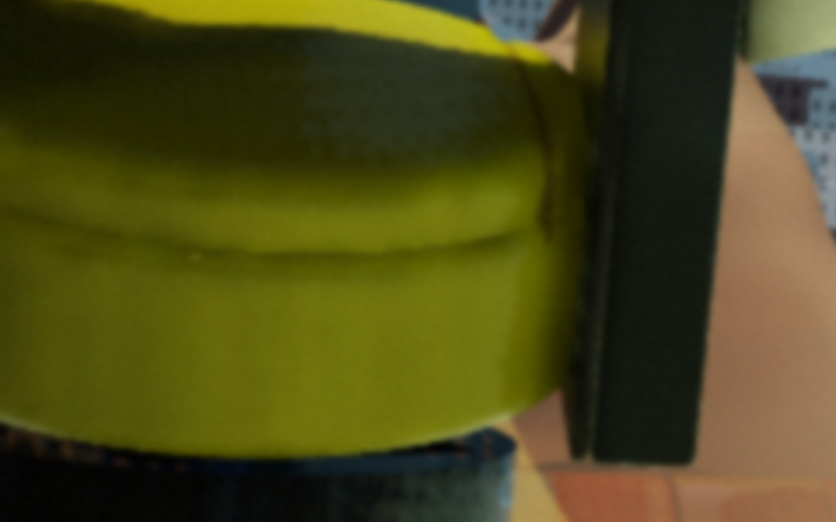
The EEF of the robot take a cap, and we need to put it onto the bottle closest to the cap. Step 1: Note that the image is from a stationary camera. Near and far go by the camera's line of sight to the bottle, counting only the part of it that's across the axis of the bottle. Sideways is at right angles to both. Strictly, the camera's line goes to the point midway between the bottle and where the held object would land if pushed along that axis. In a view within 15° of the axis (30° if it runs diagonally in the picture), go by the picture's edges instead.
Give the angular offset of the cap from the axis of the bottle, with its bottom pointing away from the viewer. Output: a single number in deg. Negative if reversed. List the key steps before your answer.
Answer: If it were straight, the cap would be seen about 84° from end-on
It's seen about 67° from end-on
Its top leans 84 - 67 = 17° toward the viewer, so its bottom points away from the viewer
=> 17
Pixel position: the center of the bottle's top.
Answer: (234, 425)
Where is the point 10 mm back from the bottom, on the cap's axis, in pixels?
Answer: (250, 159)
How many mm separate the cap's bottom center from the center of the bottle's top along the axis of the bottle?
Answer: 6.8 mm
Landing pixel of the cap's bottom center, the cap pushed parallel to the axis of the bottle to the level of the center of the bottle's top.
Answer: (234, 423)
